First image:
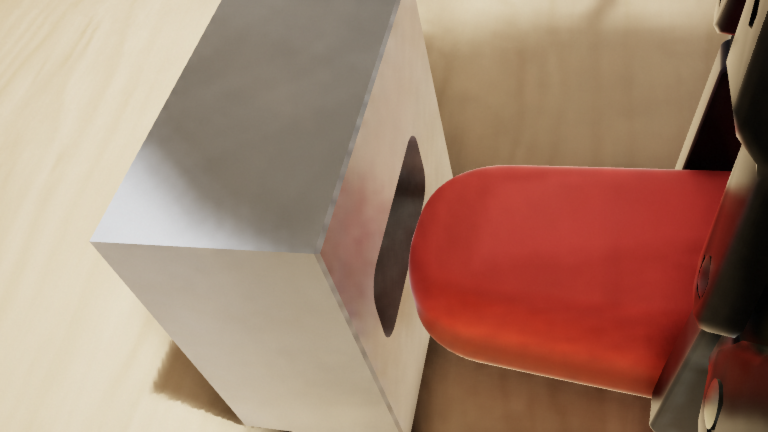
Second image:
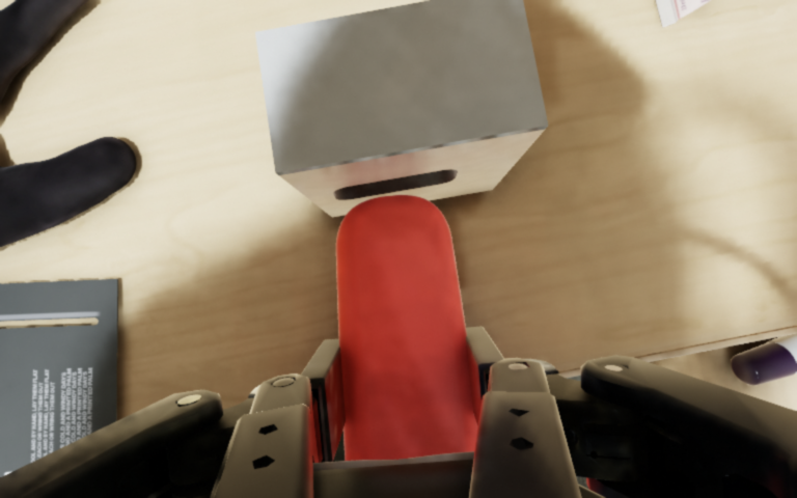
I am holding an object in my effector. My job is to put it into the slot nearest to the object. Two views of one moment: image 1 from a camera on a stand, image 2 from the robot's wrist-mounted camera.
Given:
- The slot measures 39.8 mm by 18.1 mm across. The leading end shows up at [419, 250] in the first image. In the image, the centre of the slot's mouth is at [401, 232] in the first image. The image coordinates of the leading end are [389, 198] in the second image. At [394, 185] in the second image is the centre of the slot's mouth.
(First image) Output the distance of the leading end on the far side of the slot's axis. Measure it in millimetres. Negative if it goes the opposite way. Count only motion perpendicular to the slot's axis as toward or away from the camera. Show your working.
The first image: leading end at [419, 250], slot at [401, 232]
The second image: leading end at [389, 198], slot at [394, 185]
Let g be the gap along the axis, d the offset away from the first image's camera, and s the offset downward in the first image
s ≈ 3.3 mm
In the first image it looks 3.5 mm out along the axis: 0.96 g + 0.27 d = 3.5
In the second image it looks -2.3 mm across the axis (right is positive): 0.59 d - 0.81 s = -2.3
Solving: g = 3.5 mm, d = 0.6 mm
Answer: 0.6

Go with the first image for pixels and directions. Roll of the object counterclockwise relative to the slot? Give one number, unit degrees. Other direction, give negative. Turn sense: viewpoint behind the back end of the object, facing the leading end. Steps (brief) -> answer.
Across its leading end, its midline runs from [405, 296] to [432, 206]
Matched to the slot, that would run from [404, 296] to [432, 207]
So it's rolled about 1° counterclockwise
Answer: 1

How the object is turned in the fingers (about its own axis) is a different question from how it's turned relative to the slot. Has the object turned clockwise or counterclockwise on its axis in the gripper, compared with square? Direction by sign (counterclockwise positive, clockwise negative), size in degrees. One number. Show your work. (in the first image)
Across its leading end, its midline runs from [405, 296] to [432, 206]
Square in the fingers, that would run from [404, 296] to [432, 207]
So it's rolled about 1° counterclockwise
Answer: 1

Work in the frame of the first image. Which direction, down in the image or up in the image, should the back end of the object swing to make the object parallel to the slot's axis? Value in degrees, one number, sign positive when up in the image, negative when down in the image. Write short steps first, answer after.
Leading end at [419, 250]
30 mm back along its center line: [581, 267]
If it were straight, that would be at [582, 258]
The difference has a component of 9.0 px down in the image
At about 5.63 px/mm, that's 9.0 / 5.63 = 1.6 mm
Its back end leans asin(1.6 / 30) = 3° that way, so its leading end points up in the image
Answer: 3

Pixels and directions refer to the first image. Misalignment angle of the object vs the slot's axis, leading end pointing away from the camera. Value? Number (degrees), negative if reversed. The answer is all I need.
3

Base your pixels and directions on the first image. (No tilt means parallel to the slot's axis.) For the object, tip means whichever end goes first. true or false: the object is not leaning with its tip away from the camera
false
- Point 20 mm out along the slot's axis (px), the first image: [506, 236]
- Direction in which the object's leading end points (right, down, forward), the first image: [-0.94, -0.09, 0.34]
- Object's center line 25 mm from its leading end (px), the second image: [397, 275]
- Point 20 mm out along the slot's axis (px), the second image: [405, 247]
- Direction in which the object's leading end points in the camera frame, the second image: [-0.10, -0.99, 0.08]
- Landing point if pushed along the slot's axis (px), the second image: [387, 188]
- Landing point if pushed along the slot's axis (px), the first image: [401, 249]

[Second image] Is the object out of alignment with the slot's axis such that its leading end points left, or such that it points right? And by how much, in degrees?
4° right

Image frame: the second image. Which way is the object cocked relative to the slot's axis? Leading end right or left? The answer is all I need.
Right
